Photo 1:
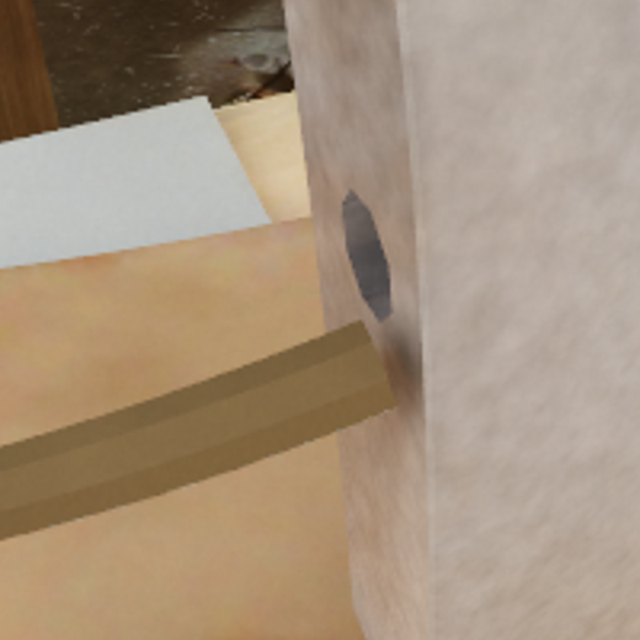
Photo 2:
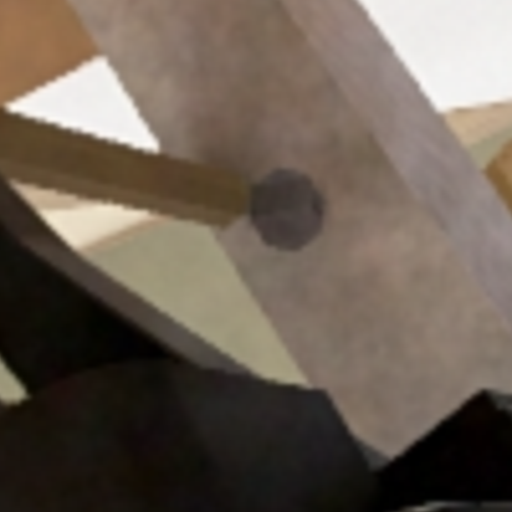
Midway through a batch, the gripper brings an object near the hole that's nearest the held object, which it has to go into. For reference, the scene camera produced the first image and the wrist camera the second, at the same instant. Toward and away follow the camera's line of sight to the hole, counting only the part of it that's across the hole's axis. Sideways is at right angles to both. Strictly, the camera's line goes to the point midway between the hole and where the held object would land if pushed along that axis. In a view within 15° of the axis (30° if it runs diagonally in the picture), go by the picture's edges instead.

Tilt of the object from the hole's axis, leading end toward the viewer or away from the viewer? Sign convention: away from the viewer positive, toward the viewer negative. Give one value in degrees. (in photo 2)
-1

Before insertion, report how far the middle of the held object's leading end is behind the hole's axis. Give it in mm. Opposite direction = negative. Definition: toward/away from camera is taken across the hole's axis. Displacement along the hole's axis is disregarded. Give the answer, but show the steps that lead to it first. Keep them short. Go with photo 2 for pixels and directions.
Photo 2: leading end at (222, 199), hole at (286, 209)
Photo 1: leading end at (379, 364), hole at (366, 256)
Let g be the gap along the axis, d the offset away from photo 2's camera, and s the offset downward in photo 2
s ≈ -3.4 mm
In photo 2 it looks 9.1 mm out along the axis: 0.47 g + 0.88 d + 0.02 s = 9.1
In photo 1 it looks 1.3 mm out along the axis: 0.97 g - 0.13 d - 0.22 s = 1.3
Solving: g = 1.8 mm, d = 9.4 mm
Final answer: +9.4

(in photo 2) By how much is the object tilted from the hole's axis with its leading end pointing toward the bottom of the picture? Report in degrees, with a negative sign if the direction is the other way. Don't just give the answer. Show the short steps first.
Leading end at (222, 199)
30 mm back along its center line: (102, 170)
If it were straight, that would be at (109, 217)
The difference has a component of 48.4 px toward the top of the picture
At about 7.39 px/mm, that's 48.4 / 7.39 = 6.5 mm
Its back end leans asin(6.5 / 30) = 13° that way, so its leading end points toward the bottom of the picture
Final answer: +13
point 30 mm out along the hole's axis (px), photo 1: (41, 335)
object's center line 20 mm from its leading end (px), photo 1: (167, 443)
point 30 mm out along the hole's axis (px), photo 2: (180, 231)
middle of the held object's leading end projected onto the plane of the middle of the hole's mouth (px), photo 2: (228, 198)
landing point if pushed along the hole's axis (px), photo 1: (399, 358)
